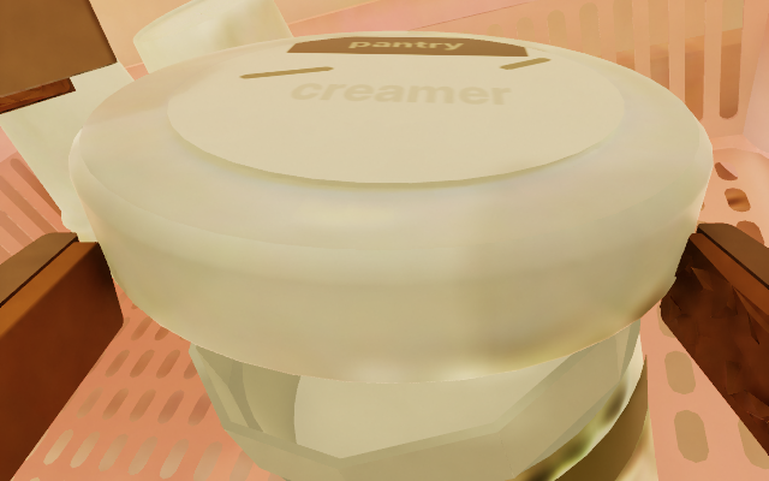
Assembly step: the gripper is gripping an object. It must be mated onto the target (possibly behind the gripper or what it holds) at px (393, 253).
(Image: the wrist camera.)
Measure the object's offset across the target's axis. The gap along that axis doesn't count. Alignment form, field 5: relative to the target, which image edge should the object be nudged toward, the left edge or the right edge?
Left edge
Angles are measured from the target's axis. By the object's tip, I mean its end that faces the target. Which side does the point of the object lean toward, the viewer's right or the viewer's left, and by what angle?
The viewer's left, 18°
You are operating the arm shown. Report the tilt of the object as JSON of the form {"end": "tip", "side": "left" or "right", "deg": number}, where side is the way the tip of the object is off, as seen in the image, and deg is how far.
{"end": "tip", "side": "left", "deg": 18}
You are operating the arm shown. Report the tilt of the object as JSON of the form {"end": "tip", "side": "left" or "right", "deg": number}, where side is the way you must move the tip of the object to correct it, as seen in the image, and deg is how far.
{"end": "tip", "side": "right", "deg": 18}
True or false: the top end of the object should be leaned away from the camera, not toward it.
False
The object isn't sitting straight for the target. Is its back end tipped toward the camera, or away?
Away
